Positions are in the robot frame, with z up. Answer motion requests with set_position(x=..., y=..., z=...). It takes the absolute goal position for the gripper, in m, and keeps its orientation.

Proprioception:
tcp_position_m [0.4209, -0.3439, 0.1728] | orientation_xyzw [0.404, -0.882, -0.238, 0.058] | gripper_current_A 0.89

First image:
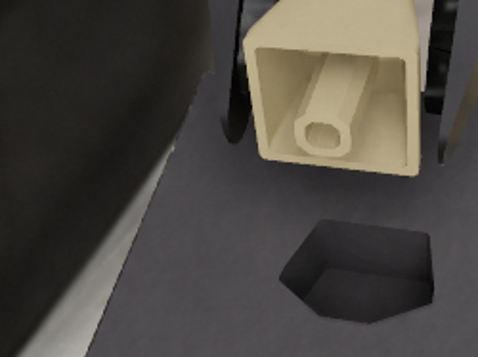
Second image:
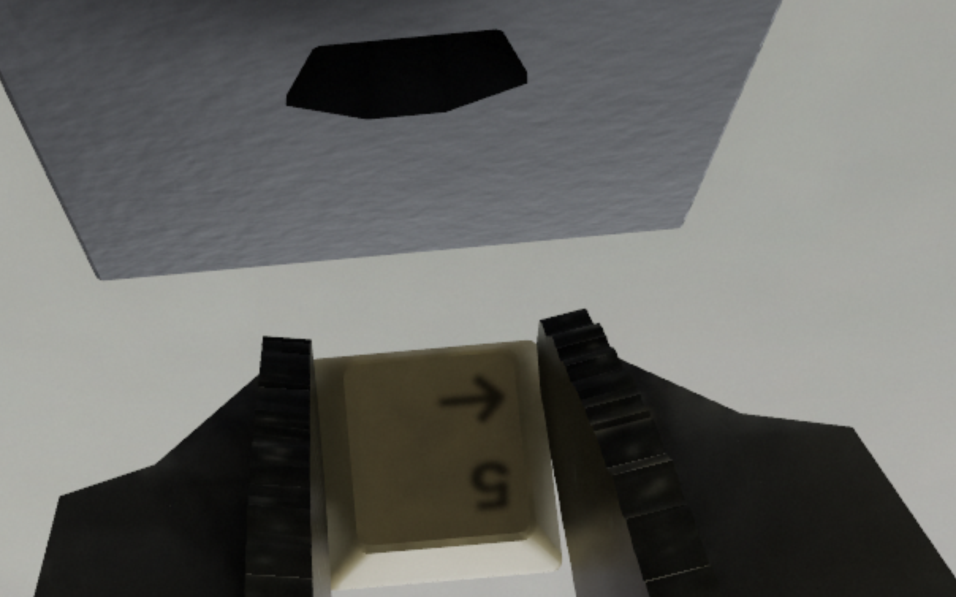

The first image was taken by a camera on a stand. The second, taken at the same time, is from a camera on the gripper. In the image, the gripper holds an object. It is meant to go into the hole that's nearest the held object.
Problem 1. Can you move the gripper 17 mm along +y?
set_position(x=0.4209, y=-0.3269, z=0.1728)
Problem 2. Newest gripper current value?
0.89 A
